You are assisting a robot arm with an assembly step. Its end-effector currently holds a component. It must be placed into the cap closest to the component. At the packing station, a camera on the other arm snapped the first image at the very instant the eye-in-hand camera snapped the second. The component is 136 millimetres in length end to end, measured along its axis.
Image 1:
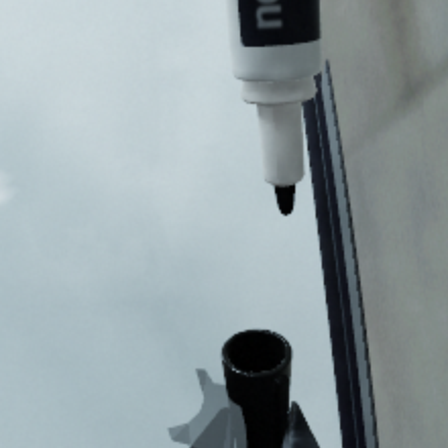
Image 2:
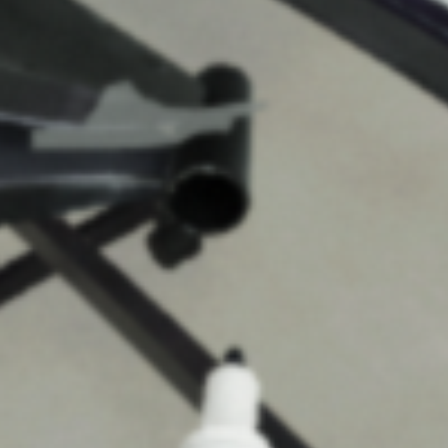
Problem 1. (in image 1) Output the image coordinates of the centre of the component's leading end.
(286, 214)
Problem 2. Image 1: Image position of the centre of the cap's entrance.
(256, 350)
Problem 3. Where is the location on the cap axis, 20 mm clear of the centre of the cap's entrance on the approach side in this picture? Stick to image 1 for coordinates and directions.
(254, 267)
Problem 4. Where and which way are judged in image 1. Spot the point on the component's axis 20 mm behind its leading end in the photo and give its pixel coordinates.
(279, 109)
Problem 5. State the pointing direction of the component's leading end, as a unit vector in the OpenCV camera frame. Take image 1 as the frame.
[0.05, 0.89, 0.45]
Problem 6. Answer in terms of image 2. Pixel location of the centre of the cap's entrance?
(205, 202)
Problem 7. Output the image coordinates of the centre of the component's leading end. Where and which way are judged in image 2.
(234, 349)
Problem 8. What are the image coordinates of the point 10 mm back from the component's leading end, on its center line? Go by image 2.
(231, 394)
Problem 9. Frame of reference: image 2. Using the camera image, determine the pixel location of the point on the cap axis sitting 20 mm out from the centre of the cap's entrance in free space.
(195, 282)
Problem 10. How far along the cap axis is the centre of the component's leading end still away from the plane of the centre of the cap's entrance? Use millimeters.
27 mm
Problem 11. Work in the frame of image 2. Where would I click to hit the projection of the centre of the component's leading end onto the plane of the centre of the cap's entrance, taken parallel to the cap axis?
(244, 238)
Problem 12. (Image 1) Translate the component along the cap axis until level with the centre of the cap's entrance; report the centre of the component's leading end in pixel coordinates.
(285, 327)
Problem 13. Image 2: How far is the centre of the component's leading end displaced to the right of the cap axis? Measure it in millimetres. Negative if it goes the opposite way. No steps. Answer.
7
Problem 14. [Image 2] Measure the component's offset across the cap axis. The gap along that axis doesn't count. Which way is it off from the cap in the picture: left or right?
Right
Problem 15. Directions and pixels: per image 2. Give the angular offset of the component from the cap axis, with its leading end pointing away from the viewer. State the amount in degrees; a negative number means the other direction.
4
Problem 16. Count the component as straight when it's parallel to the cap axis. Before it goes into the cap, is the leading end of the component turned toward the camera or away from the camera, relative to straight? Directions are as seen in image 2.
away
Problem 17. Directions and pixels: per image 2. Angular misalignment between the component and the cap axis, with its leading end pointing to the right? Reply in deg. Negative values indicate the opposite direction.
0
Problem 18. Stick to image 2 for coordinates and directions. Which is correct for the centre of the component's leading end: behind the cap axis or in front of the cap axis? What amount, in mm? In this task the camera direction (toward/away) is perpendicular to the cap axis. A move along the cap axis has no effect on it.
7 mm behind
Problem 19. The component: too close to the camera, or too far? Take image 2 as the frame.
Too far
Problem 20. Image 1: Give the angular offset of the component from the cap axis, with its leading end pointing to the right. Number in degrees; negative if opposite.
4
